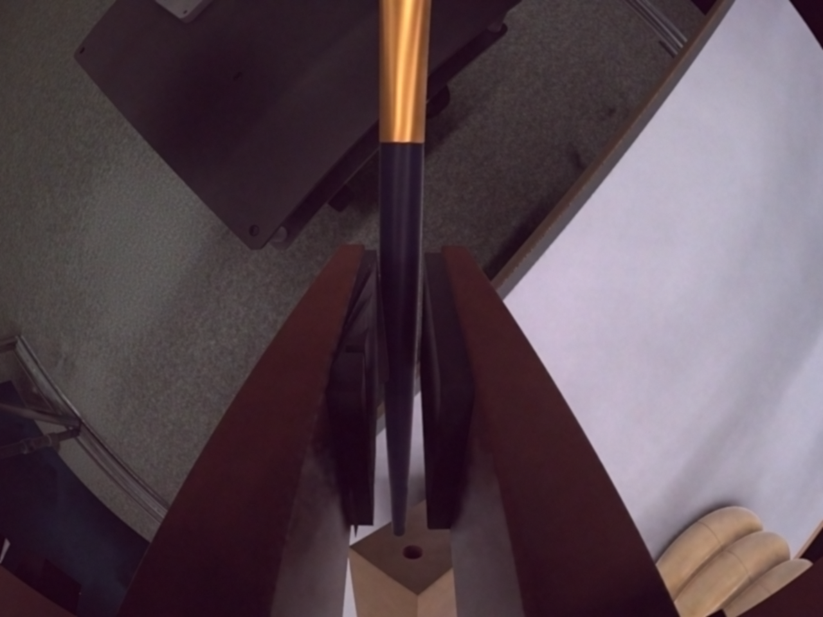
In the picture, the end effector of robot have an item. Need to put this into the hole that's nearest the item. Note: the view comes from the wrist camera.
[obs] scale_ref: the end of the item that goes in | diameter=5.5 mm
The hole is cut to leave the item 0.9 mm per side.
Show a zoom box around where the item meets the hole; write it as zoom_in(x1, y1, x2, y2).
zoom_in(340, 440, 480, 580)
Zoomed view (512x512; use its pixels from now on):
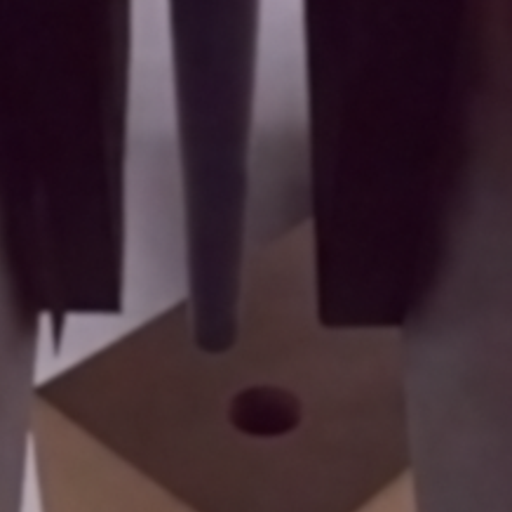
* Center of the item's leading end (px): [215, 342]
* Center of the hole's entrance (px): [265, 410]
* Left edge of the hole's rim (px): [225, 411]
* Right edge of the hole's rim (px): [304, 410]
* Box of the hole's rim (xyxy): [225, 385, 304, 437]
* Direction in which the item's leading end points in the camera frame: [-0.02, 0.90, 0.44]
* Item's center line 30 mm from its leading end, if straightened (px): [211, 58]
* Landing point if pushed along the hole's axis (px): [217, 436]

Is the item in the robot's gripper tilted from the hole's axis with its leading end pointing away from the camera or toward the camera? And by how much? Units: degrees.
Away, 18 degrees

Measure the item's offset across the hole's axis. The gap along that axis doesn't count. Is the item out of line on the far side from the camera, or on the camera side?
On the camera side, 3.5 mm.

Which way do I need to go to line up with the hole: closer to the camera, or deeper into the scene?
Deeper into the scene.

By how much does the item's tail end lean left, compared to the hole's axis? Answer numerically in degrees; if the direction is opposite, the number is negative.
-1
